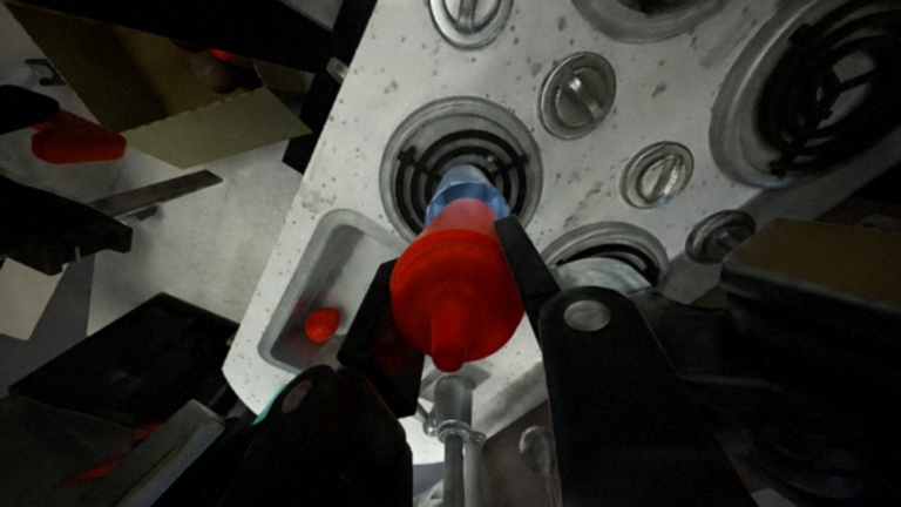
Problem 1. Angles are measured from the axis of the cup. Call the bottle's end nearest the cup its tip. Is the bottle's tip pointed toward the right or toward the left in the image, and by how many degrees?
Toward the right, 3°
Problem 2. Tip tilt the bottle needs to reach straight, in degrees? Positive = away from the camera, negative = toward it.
-12°
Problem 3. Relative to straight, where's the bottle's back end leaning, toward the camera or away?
It's leaning toward the camera.
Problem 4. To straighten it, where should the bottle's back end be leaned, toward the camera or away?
It should be leaned away from the camera.
